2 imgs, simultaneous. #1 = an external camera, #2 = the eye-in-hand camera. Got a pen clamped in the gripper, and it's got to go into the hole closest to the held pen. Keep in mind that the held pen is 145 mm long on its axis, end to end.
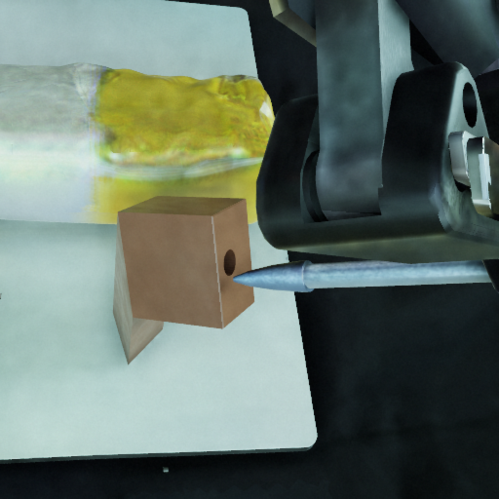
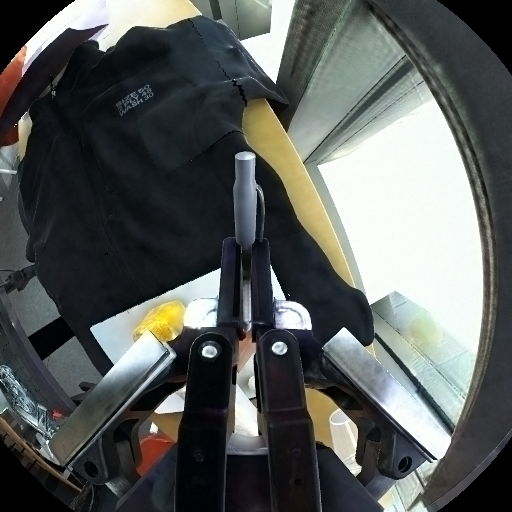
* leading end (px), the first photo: (234, 279)
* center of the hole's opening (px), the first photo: (229, 262)
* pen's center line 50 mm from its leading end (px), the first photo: (368, 273)
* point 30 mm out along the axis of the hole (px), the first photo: (310, 268)
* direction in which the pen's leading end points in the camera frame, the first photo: [-0.82, 0.06, 0.57]
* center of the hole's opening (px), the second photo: (240, 335)
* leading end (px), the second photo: (246, 330)
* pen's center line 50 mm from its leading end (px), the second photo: (246, 304)
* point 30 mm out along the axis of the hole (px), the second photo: (239, 315)
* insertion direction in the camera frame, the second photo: [-0.02, 0.76, 0.65]
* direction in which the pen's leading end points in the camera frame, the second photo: [-0.03, 0.62, 0.78]
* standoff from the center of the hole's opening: 2.8 mm
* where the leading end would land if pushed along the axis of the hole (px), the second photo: (246, 332)
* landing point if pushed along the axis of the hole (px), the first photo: (227, 278)
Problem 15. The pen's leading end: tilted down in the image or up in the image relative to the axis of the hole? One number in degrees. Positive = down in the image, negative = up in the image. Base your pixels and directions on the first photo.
+6.4
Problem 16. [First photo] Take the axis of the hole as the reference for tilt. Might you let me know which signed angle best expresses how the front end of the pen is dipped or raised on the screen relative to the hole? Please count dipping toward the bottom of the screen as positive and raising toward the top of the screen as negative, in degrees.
+6.4°
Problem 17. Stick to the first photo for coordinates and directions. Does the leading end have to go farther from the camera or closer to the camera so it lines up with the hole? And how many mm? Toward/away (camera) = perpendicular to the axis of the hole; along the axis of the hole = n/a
farther, 0.6 mm
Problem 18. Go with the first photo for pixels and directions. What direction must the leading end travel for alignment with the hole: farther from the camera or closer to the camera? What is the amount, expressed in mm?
farther, 0.6 mm
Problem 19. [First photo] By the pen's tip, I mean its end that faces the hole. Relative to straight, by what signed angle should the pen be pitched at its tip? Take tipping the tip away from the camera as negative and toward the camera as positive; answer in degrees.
+9.3°
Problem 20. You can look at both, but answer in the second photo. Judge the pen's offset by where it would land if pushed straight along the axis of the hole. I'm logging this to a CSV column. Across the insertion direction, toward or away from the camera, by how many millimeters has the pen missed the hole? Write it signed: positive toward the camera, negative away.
-2.6
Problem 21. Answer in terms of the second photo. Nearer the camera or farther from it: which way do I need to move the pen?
Nearer the camera.
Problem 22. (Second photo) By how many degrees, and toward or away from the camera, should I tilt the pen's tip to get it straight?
11.3 degrees, toward the camera.
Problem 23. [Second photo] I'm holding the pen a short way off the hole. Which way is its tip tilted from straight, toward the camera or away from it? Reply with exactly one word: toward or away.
away
